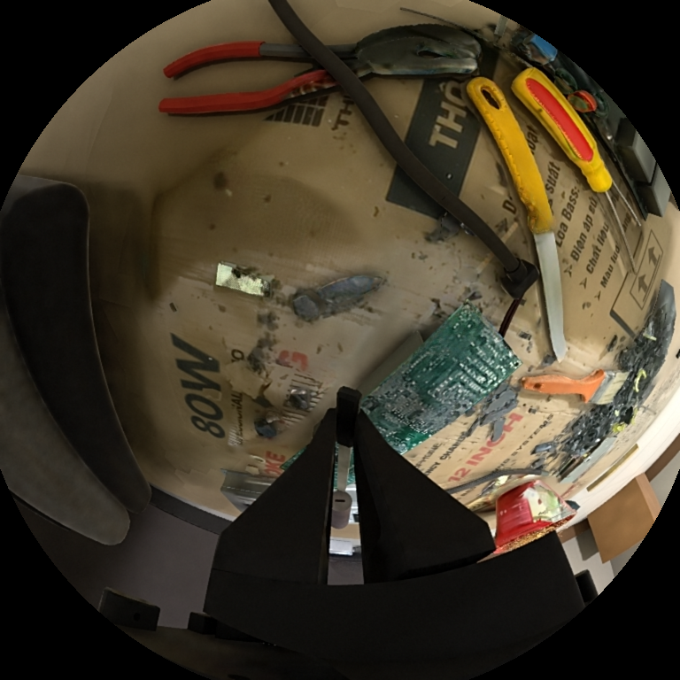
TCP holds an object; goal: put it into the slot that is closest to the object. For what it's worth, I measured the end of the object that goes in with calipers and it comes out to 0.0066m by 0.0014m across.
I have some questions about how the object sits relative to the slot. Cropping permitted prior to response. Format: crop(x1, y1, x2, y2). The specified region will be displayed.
crop(280, 440, 380, 540)
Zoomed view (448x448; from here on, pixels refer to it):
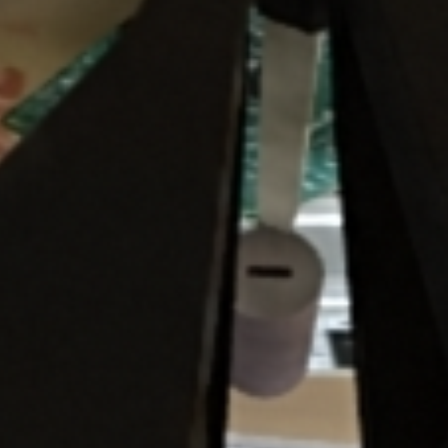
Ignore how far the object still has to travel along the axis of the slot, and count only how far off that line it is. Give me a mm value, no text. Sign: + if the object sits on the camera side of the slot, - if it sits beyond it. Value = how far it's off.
-7.3
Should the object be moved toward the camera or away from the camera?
toward the camera
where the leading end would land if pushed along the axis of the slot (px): (274, 233)
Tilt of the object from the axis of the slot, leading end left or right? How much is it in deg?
0 deg
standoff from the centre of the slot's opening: 3.0 mm
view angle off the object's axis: 19 deg
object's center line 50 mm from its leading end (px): (286, 101)
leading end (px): (275, 226)
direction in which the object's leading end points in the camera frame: [-0.02, 0.80, 0.60]
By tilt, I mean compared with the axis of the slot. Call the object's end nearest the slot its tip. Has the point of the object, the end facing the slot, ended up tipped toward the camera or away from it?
Away from it
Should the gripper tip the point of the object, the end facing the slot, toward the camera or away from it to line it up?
Toward the camera
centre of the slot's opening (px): (269, 272)
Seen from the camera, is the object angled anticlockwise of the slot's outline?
No
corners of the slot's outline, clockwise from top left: (247, 265), (292, 267), (292, 279), (246, 276)
